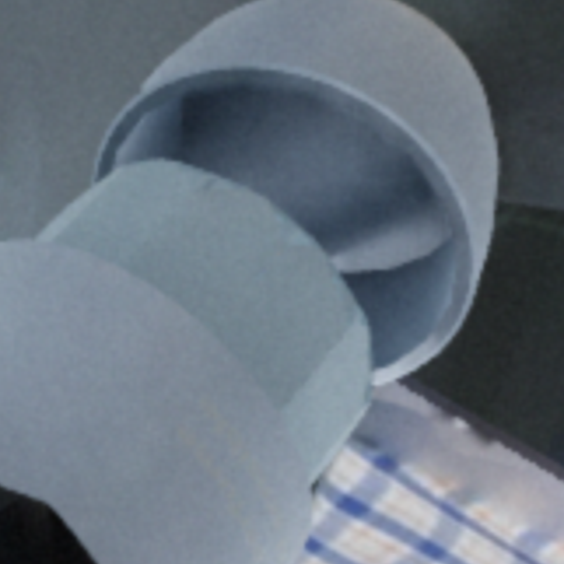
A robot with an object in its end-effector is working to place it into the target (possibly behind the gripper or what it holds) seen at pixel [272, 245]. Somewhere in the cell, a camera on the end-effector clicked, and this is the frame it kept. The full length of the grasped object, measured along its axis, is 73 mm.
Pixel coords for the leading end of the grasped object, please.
[219, 312]
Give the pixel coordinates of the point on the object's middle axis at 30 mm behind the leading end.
[81, 468]
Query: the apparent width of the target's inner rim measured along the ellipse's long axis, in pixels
362 px
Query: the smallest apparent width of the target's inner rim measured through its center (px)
275 px
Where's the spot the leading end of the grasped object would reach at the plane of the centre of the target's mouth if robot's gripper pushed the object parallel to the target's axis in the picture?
[255, 248]
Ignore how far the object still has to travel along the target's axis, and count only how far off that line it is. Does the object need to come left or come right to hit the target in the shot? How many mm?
Right, 1.9 mm
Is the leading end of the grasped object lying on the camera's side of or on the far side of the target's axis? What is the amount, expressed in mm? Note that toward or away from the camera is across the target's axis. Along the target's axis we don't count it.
Far side, 1.9 mm
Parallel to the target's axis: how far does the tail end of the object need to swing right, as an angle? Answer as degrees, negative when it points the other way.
11
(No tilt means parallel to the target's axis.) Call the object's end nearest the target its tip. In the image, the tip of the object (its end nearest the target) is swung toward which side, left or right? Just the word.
right
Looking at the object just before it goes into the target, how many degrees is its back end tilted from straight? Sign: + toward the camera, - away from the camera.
-7°
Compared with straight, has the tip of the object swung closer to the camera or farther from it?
closer
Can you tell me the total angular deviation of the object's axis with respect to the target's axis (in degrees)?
13°
